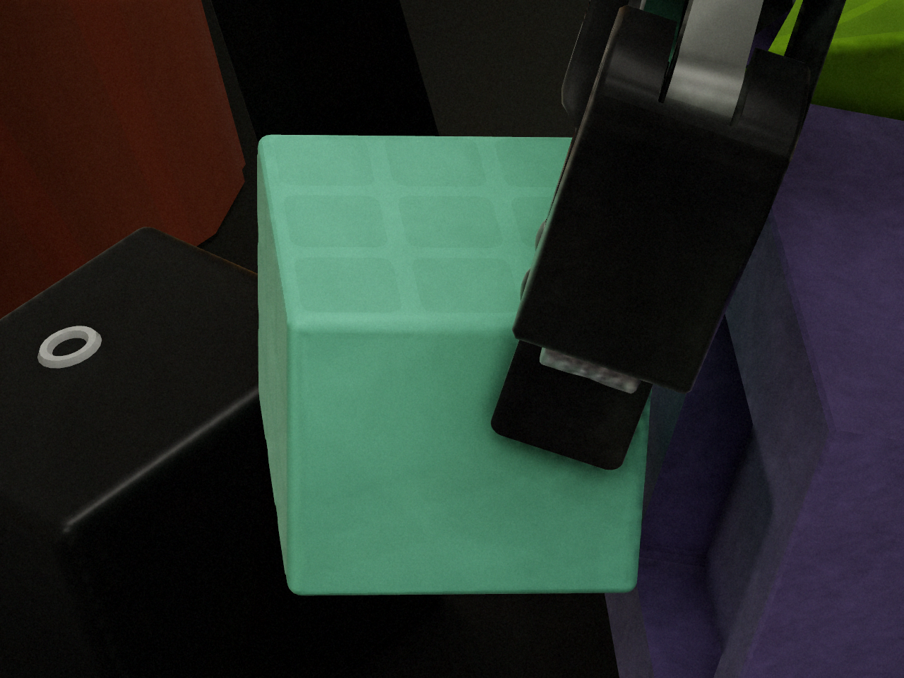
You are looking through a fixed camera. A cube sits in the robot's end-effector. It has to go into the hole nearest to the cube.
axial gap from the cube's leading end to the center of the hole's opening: 15 mm
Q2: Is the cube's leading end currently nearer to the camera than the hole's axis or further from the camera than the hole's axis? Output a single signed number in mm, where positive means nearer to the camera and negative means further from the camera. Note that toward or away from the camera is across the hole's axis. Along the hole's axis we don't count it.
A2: -12
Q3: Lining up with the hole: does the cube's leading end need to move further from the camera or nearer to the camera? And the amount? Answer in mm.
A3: nearer, 12 mm
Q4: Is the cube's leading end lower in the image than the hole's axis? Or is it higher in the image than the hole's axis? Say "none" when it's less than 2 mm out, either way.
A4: higher
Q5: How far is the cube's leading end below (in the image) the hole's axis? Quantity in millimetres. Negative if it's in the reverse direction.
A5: -26
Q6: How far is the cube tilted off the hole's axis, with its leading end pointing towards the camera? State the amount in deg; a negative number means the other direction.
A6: +4
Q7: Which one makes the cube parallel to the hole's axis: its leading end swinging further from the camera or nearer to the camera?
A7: further
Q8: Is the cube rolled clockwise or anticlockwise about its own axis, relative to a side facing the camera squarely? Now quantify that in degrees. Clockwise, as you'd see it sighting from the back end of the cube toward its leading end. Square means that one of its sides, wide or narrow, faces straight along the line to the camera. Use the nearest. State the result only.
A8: clockwise, 34°
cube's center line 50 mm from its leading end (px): (322, 376)
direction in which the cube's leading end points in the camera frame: [0.99, -0.05, 0.12]
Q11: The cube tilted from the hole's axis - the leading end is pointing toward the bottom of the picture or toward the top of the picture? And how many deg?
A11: up, 12°
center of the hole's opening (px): (697, 534)
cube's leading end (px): (617, 361)
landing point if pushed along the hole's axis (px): (703, 375)
